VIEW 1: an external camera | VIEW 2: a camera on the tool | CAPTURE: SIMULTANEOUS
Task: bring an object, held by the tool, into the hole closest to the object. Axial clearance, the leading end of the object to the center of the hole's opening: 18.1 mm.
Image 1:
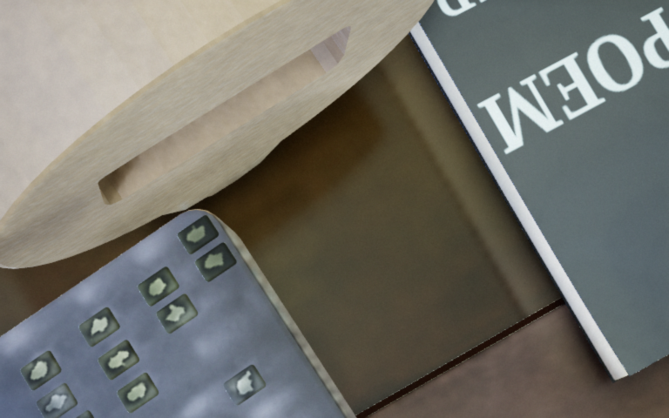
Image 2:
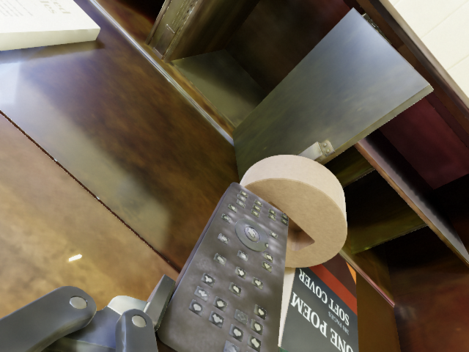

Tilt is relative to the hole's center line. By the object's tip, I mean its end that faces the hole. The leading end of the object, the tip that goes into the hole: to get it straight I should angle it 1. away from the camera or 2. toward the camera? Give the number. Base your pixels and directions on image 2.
2
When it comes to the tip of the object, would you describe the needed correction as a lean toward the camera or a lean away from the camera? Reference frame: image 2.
Toward
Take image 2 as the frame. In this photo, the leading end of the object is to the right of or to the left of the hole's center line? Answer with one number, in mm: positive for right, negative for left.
-30.2
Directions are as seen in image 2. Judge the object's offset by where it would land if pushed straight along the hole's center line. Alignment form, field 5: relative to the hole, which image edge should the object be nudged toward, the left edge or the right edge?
Right edge
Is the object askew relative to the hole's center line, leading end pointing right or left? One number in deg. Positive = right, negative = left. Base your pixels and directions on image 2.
-3
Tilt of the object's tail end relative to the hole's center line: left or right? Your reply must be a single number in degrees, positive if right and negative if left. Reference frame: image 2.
3
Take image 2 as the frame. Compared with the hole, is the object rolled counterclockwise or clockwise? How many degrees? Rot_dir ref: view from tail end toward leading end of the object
11° counterclockwise
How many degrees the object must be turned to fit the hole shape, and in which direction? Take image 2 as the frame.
11° clockwise
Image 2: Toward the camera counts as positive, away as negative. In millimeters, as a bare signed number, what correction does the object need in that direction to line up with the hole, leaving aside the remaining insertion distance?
-31.9
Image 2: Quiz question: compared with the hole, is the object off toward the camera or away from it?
Toward it
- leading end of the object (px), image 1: [97, 288]
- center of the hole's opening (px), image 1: [226, 118]
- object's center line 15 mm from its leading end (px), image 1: [135, 349]
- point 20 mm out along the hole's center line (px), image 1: [277, 195]
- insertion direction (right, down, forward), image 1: [-0.55, -0.82, 0.14]
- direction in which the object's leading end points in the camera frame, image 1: [-0.54, -0.80, 0.26]
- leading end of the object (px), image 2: [254, 206]
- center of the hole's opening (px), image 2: [283, 227]
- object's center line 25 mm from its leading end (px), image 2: [249, 223]
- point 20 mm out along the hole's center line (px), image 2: [280, 242]
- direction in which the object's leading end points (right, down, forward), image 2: [0.23, -0.44, 0.87]
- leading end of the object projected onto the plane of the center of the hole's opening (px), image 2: [259, 194]
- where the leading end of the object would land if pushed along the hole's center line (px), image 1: [49, 214]
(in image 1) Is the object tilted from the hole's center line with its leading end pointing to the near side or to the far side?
far side
